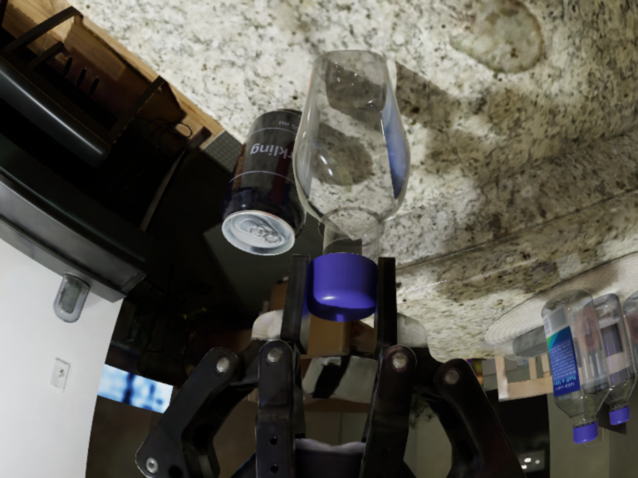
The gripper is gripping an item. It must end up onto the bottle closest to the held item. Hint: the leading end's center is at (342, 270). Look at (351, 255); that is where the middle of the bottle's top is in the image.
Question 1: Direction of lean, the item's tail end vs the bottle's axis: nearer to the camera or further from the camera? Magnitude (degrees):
Further, 1 degree
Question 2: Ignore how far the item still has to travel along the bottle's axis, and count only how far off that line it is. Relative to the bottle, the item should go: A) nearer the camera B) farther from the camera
A
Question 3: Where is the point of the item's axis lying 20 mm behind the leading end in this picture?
(341, 313)
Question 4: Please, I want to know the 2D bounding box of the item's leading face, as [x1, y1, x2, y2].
[307, 251, 378, 284]
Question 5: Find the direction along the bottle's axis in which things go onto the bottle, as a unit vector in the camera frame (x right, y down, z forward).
[0.07, -0.83, 0.56]
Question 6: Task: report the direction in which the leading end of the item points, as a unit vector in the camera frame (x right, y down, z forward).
[0.06, -0.84, 0.55]
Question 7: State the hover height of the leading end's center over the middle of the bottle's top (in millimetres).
7 mm
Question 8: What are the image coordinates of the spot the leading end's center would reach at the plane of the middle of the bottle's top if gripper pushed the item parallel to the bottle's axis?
(343, 257)
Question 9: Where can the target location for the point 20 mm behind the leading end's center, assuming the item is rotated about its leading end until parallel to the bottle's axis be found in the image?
(340, 312)
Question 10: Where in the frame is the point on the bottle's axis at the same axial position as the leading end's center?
(351, 268)
